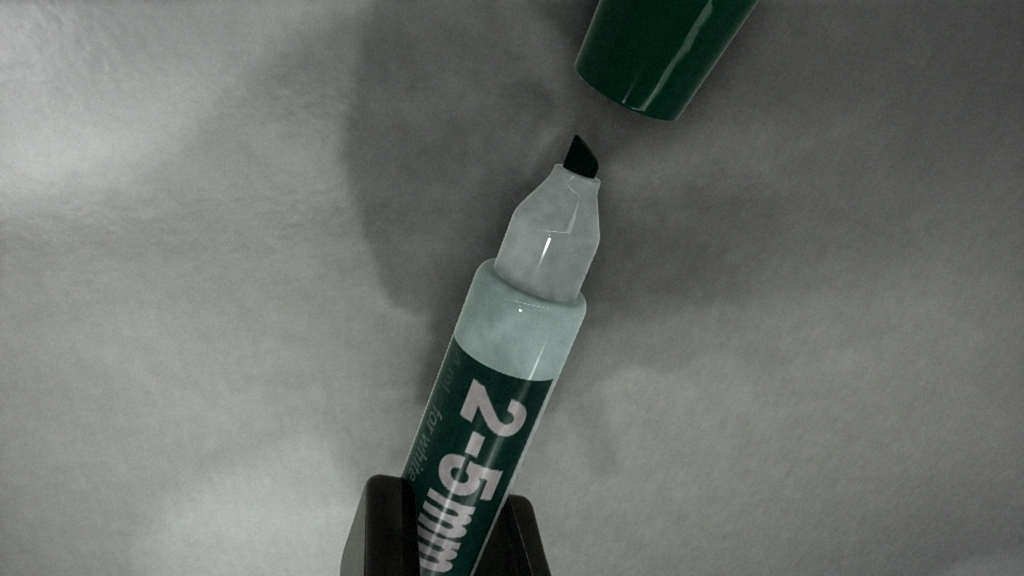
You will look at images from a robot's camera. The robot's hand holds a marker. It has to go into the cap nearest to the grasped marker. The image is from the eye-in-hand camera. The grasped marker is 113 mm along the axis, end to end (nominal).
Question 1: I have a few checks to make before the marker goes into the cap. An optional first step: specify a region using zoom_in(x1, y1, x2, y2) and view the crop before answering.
zoom_in(420, 0, 840, 420)
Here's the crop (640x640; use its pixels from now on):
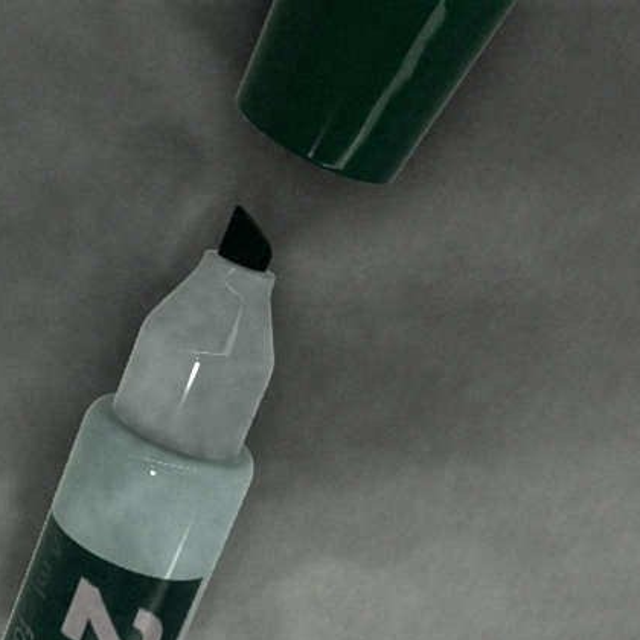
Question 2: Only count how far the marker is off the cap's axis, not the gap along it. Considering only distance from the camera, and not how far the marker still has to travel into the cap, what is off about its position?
It is too close to the camera
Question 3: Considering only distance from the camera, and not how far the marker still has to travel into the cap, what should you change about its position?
Move it farther from the camera
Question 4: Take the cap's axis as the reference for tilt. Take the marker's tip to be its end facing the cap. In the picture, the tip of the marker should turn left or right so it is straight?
right
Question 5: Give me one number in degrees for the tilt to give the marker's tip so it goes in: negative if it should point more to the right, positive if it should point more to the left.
-6°
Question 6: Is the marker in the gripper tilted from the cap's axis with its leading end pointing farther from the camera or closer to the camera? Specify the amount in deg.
farther, 13°
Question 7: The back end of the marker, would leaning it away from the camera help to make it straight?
Yes
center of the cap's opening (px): (314, 139)
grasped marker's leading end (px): (250, 209)
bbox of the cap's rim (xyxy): [244, 100, 383, 179]
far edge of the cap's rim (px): (321, 123)
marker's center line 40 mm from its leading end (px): (103, 583)
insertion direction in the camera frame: [0.39, -0.76, -0.52]
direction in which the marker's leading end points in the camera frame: [0.34, -0.89, -0.32]
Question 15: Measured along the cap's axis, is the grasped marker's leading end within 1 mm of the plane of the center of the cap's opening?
no
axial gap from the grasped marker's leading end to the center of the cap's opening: 0.0079 m
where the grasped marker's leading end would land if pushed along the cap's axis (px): (291, 130)
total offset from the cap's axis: 0.0023 m
